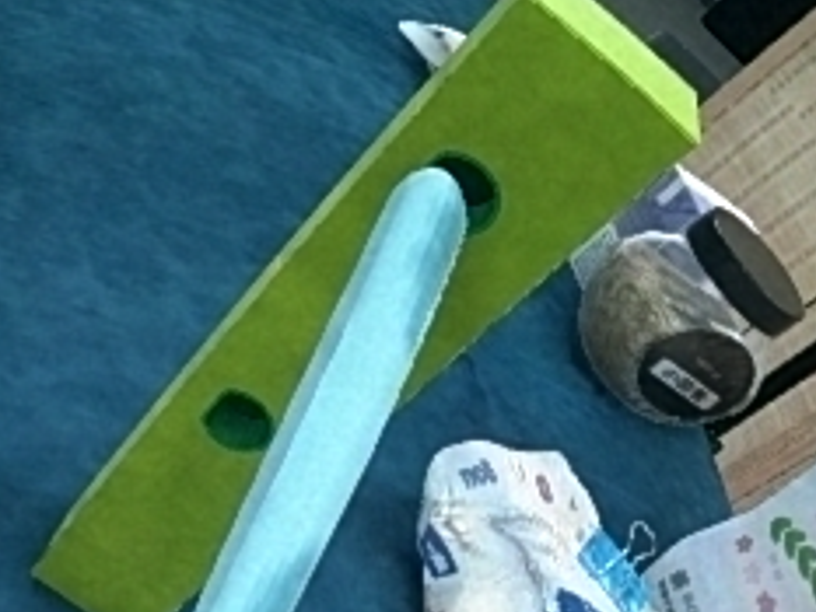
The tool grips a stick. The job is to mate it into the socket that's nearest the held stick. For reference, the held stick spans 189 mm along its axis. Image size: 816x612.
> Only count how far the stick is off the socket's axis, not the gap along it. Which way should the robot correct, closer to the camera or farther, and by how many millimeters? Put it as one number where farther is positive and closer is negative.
+7.4 mm
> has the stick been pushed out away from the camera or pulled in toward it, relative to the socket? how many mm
pulled in toward the camera, 7.4 mm
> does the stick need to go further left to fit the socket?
no
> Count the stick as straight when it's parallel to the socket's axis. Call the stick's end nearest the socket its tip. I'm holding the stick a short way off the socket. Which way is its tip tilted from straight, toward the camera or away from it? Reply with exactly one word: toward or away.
toward
